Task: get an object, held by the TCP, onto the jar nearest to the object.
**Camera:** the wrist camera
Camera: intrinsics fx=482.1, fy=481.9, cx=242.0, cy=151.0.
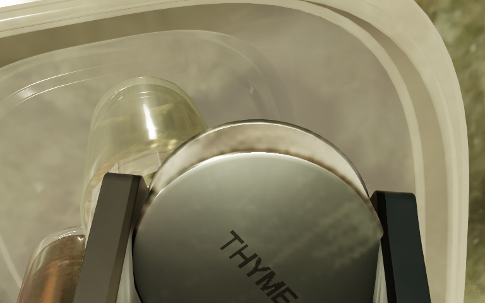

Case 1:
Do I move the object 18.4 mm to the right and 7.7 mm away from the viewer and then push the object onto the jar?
Not yet. That move goes the wrong way. Tilt the object's back end 14° to the right and 5° away from the viewer, pivoting on its leading end. Shift the object 18.4 mm to the left and 7.7 mm away from the viewer. Then slide it straight on.
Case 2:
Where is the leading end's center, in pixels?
[256, 227]
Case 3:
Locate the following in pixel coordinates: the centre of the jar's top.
[168, 236]
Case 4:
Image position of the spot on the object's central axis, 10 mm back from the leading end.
[257, 256]
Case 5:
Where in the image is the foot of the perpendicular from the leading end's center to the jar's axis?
[179, 290]
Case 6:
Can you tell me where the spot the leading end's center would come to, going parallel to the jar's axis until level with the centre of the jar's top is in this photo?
[233, 183]
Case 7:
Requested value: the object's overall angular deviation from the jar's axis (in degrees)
15°
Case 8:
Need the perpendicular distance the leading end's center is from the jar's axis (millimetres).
19.9 mm
